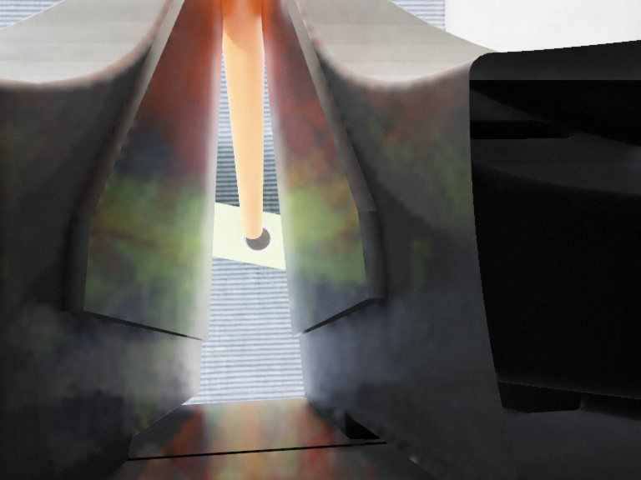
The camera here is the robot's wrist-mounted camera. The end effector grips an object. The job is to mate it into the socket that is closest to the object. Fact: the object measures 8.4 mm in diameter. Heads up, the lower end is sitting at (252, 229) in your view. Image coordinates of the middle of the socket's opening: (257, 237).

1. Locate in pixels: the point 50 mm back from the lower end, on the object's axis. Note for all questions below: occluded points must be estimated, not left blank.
(250, 189)
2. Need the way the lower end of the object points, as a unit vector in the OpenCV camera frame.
[-0.10, 0.26, 0.96]
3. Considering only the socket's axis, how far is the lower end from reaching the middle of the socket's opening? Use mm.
Can't tell exactly from nearly end-on: roughly 11 to 40 mm. A look from the side would settle it.
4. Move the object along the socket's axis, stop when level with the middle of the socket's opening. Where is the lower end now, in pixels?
(253, 231)
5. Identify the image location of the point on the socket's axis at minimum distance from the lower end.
(256, 235)
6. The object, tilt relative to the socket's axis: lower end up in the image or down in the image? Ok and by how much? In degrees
Down, 14°
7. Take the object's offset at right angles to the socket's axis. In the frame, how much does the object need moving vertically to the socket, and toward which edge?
3 mm, toward the bottom edge
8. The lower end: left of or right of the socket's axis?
Left
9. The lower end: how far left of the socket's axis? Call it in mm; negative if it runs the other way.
+2
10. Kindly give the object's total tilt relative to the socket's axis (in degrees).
14°
